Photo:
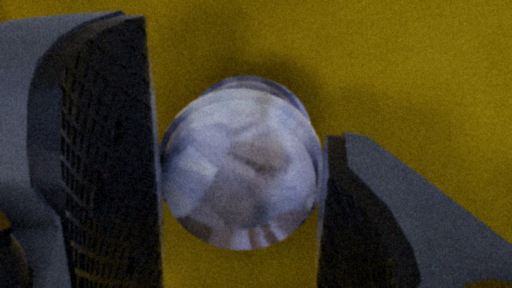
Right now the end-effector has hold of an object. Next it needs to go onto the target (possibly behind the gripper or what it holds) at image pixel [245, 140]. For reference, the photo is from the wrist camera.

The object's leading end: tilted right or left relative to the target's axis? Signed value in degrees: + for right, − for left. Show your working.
Leading end at (241, 165)
10 mm back along its center line: (236, 195)
If it were straight, that would be at (239, 178)
The difference has a component of 3.1 px left
At about 7.04 px/mm, that's 3.1 / 7.04 = 0.4 mm
Its back end leans asin(0.4 / 10) = 2° that way, so its leading end points right
Answer: 2
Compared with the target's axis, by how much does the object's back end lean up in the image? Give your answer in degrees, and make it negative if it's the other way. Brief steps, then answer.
Leading end at (241, 165)
10 mm back along its center line: (236, 195)
If it were straight, that would be at (239, 178)
The difference has a component of 18.0 px down in the image
At about 6.9 px/mm, that's 18.0 / 6.9 = 2.6 mm
Its back end leans asin(2.6 / 10) = 15° that way, so its leading end points up in the image
Answer: -15
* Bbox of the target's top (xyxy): [187, 83, 302, 196]
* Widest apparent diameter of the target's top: 115 px
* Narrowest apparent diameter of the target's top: 112 px
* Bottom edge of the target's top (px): (245, 197)
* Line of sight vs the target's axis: 8 degrees
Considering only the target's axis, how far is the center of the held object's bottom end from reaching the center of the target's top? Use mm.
Hard to tell when looking along the axis: about 17 to 31 mm. A look from the side would settle it.
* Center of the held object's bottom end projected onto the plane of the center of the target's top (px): (246, 141)
